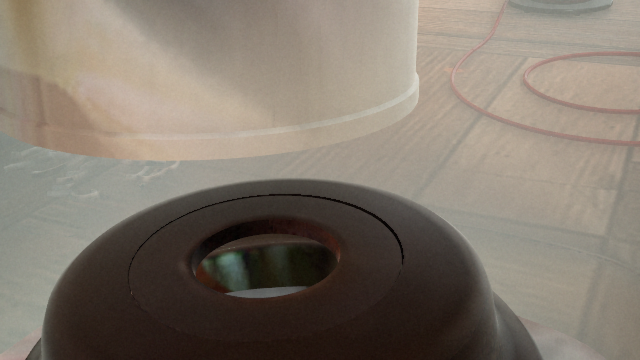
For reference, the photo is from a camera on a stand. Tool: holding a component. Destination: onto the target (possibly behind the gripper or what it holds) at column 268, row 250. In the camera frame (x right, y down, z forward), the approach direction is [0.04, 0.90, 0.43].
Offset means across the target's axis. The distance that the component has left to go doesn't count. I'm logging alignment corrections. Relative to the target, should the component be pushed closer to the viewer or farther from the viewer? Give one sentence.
It should be pushed closer to the viewer.

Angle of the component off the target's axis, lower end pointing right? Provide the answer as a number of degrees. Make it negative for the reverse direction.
-3

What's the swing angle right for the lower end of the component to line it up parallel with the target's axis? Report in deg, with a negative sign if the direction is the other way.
3

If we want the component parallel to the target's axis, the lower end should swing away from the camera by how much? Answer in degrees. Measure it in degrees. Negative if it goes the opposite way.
4

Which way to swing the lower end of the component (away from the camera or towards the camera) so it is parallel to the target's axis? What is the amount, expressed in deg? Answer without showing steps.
away, 4 degrees

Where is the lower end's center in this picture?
(211, 91)

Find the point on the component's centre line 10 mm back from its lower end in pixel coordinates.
(207, 25)

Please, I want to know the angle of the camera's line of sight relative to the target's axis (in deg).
59 degrees

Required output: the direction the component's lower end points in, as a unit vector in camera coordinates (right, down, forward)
[0.00, 0.93, 0.36]

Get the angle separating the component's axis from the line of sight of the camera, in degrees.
76 degrees

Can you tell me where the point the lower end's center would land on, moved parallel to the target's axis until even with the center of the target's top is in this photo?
(224, 210)

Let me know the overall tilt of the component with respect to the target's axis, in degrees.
5 degrees
